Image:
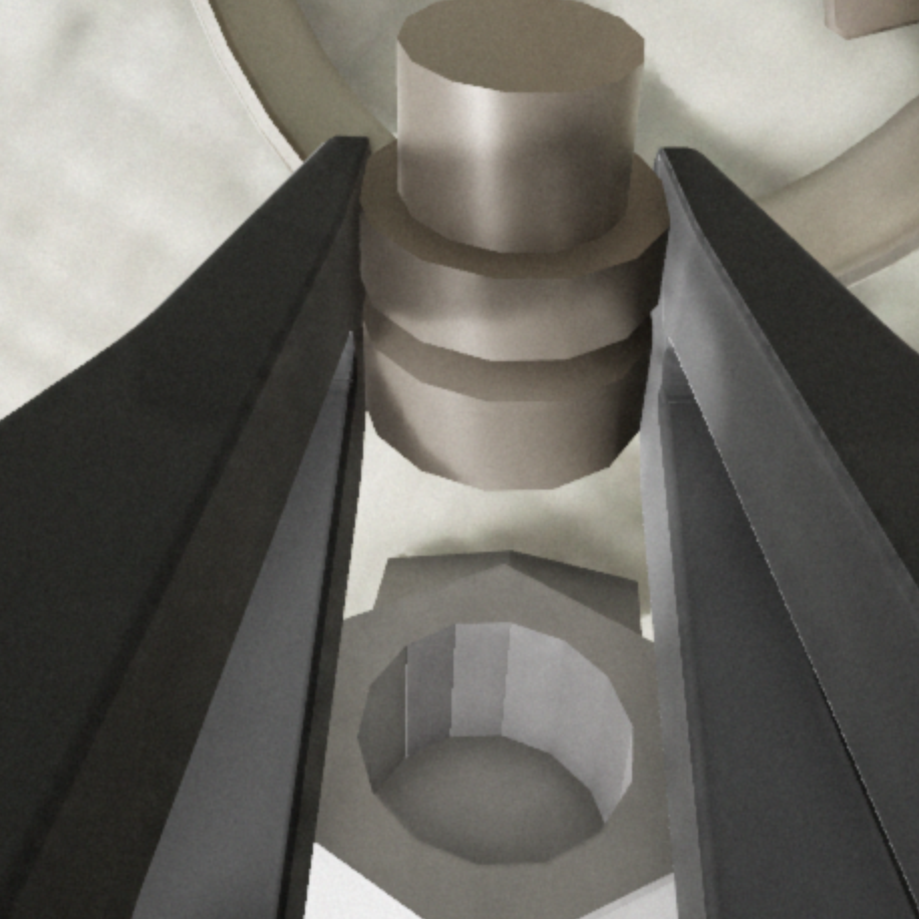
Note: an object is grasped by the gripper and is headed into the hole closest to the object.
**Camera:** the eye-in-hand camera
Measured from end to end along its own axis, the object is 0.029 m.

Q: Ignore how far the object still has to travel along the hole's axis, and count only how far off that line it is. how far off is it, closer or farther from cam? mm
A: farther, 5.2 mm
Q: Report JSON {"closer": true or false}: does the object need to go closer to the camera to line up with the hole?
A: {"closer": true}
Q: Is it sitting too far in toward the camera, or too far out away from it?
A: Too far out away from it
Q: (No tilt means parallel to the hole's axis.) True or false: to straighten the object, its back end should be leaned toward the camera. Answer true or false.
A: false
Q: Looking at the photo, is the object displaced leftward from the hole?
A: Yes
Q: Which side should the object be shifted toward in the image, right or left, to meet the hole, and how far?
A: Right, 1.7 mm
